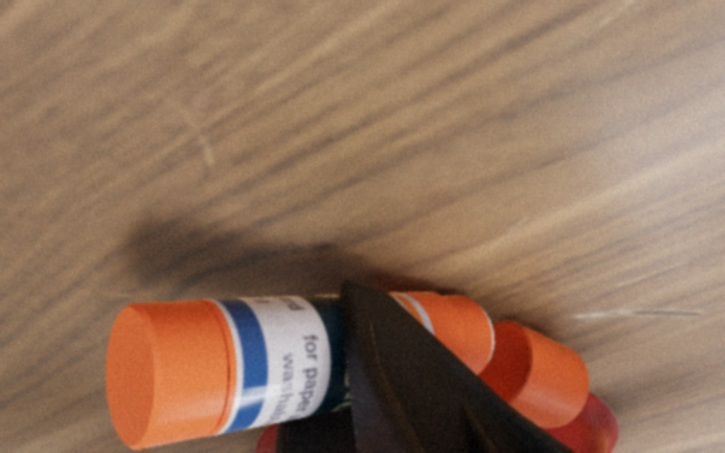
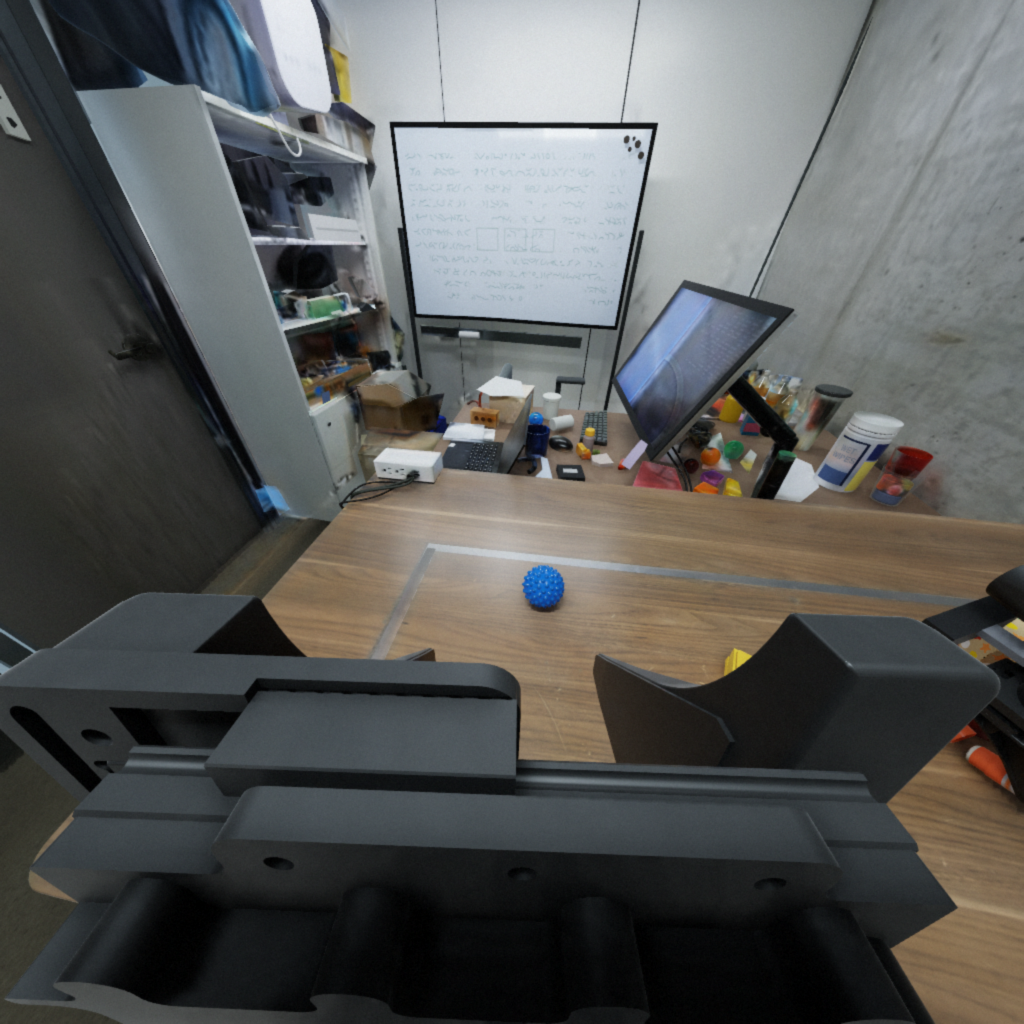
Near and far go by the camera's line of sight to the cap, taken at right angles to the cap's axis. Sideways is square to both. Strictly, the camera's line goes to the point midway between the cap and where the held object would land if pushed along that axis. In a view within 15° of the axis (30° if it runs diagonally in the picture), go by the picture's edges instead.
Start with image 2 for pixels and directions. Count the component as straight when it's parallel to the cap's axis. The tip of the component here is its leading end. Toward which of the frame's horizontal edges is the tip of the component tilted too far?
Toward the bottom edge

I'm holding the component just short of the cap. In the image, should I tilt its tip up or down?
Up

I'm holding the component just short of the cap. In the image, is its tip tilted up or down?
Down

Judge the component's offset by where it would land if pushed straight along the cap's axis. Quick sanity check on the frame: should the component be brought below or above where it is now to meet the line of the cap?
Above

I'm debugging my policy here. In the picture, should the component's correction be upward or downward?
Upward

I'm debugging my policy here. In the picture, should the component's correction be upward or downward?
Upward
